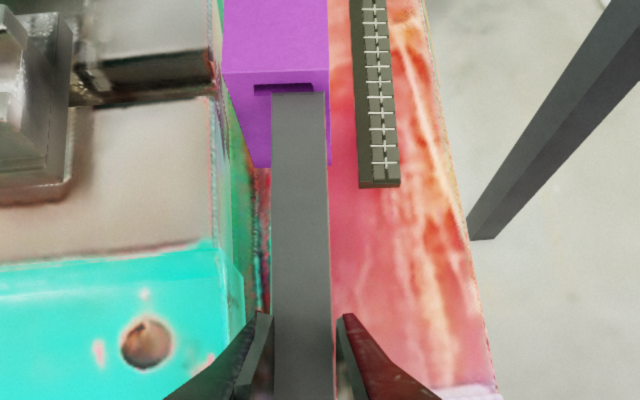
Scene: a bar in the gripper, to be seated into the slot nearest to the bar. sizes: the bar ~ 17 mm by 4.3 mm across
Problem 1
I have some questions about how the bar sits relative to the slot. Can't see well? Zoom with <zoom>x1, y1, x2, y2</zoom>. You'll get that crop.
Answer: <zoom>160, 60, 410, 310</zoom>
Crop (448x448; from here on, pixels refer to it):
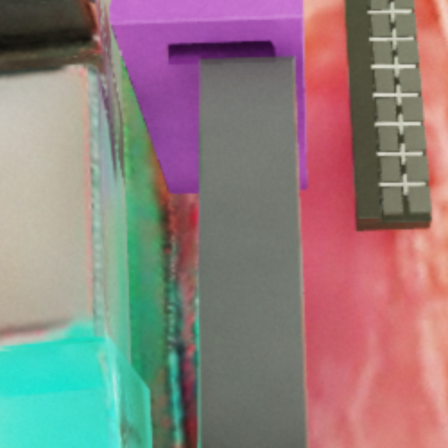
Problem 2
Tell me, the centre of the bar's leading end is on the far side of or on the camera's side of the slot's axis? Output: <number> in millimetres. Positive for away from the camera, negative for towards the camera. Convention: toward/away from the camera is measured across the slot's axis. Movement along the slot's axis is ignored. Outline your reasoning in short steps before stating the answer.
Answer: Leading end at x=247, y=60, slot at x=220, y=52
Gap along the axis ≈ 0.6 mm
Pushed straight in, it lands at x=247, y=57
Its miss has a component of 4.3 px away from the camera
Scale that way ≈ 3.01 px/mm
Offset = 4.3 / 3.01 = 1.4 mm
Answer: 1.4
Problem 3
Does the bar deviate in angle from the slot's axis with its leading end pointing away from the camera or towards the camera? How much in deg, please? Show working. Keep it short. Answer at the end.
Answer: Leading end at x=247, y=60
50 mm back along its center line: x=251, y=329
If it were straight, that would be at x=249, y=330
The difference has a component of 0.9 px towards the camera
At about 1.71 px/mm, that's 0.9 / 1.71 = 0.5 mm
Its back end leans asin(0.5 / 50) = 1° that way, so its leading end points away from the camera
Answer: 1° away
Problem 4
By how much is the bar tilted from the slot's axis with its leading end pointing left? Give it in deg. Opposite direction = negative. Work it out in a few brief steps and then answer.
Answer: Leading end at x=247, y=60
50 mm back along its center line: x=251, y=329
If it were straight, that would be at x=249, y=330
The difference has a component of 2.1 px right
At about 6.24 px/mm, that's 2.1 / 6.24 = 0.3 mm
Its back end leans asin(0.3 / 50) = 0° that way
Answer: 0
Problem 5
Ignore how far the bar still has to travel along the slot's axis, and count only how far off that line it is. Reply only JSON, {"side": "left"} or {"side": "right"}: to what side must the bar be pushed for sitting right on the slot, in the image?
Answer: {"side": "left"}
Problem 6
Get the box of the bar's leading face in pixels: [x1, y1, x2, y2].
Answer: [199, 52, 294, 67]
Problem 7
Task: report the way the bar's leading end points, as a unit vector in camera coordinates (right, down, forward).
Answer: [-0.03, -0.93, 0.36]
